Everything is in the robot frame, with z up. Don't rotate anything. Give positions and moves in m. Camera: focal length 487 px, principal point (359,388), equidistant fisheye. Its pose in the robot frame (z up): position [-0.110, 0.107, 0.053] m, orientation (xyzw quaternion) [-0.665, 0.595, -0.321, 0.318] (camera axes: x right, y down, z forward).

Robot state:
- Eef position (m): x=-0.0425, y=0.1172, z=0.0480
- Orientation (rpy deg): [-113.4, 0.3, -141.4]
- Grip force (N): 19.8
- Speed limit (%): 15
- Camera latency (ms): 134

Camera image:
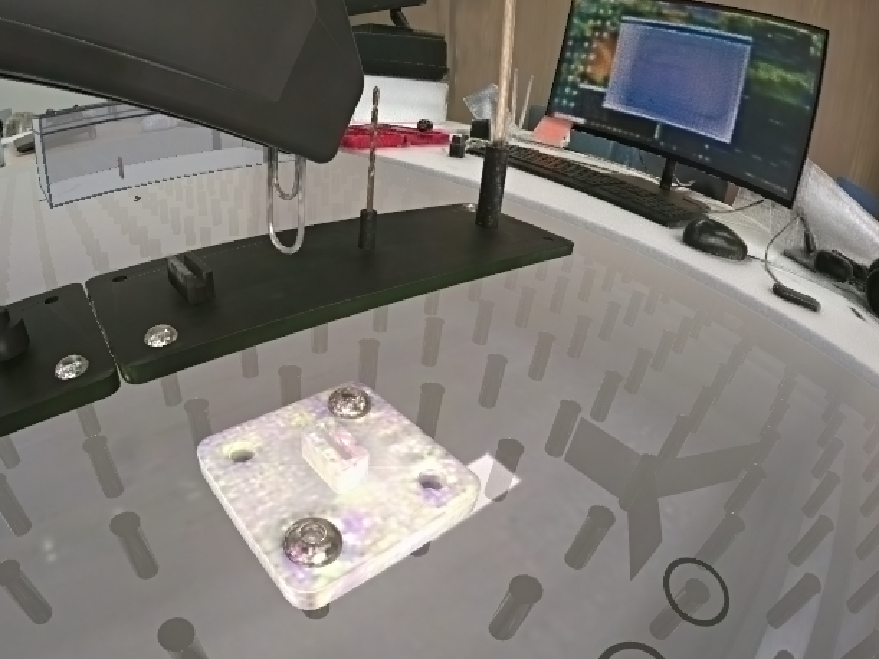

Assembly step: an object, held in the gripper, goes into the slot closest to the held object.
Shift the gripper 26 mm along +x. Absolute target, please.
x=-0.0165, y=0.1172, z=0.0480

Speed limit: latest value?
15%
